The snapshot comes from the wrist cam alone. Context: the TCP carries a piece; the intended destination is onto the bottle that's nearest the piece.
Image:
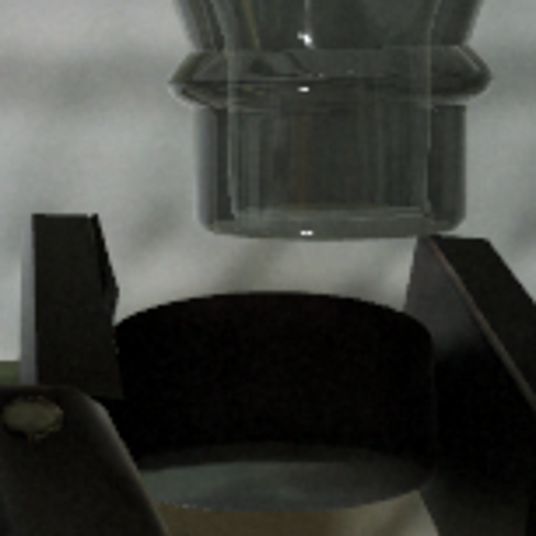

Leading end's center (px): (264, 344)
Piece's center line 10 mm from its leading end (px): (267, 450)
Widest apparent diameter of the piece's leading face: 330 px
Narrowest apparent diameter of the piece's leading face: 100 px
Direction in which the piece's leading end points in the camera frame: [0.04, -0.92, 0.39]
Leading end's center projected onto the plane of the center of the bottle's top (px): (265, 228)
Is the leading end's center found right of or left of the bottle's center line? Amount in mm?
Left, 5.6 mm
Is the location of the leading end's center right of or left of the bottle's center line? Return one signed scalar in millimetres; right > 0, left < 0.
-5.6
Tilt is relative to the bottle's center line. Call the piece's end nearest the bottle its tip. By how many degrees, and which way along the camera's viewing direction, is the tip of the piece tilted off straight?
27.0° away from the camera
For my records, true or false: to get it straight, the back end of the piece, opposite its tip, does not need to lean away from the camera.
False
